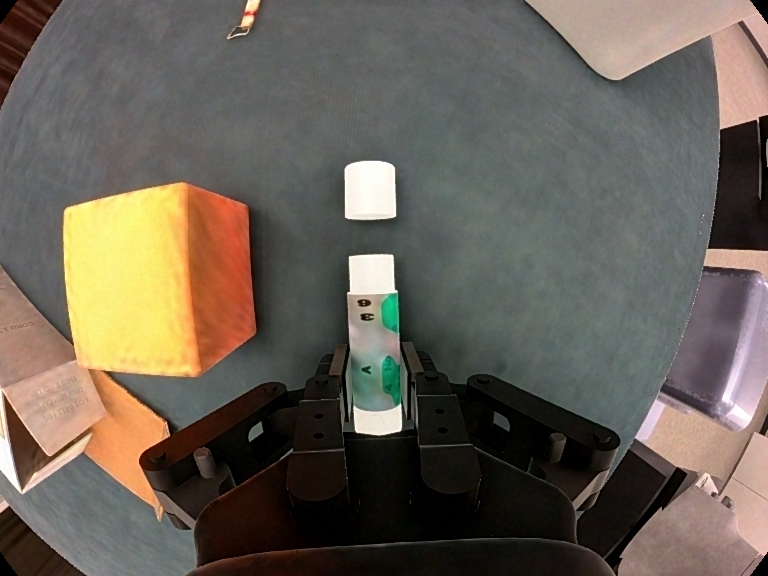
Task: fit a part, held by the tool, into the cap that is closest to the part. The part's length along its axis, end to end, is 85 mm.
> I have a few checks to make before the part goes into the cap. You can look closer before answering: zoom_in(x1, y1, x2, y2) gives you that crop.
zoom_in(230, 160, 500, 430)
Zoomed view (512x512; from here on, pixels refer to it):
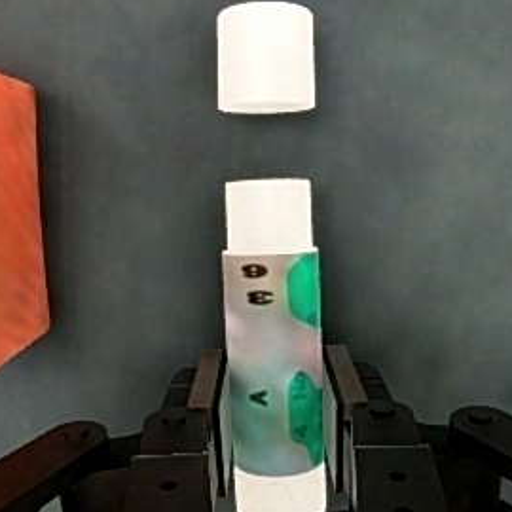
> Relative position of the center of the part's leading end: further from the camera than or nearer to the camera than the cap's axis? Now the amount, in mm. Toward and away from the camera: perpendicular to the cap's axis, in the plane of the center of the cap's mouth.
Can't tell exactly from this view: somewhere between 14.0 mm nearer and 3.0 mm further. A closer look or another angle would help.
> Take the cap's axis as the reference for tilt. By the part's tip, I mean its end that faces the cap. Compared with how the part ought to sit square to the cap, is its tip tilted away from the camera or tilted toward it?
Away from the camera
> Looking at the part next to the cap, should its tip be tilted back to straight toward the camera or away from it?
Its tip should be tilted back toward the camera.
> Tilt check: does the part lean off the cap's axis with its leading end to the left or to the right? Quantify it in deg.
left, 1°
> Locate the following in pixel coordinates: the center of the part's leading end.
(267, 182)
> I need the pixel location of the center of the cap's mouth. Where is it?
(266, 107)
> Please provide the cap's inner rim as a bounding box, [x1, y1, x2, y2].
[225, 102, 308, 112]
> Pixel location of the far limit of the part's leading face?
(267, 184)
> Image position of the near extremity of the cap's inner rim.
(266, 102)
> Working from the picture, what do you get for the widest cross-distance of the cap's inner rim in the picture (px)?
83 px
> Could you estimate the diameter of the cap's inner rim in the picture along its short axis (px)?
10 px
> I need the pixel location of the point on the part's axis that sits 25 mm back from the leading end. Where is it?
(271, 285)
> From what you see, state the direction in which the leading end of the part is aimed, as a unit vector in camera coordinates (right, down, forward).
[-0.04, -1.00, -0.04]
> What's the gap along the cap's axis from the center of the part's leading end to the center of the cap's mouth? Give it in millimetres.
18.3 mm
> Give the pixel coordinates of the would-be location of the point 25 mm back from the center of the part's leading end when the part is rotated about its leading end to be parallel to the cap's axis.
(270, 284)
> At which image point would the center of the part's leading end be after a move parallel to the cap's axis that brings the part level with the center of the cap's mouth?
(266, 106)
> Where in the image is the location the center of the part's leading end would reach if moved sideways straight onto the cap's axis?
(268, 182)
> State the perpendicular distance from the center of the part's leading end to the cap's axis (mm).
2.5 mm
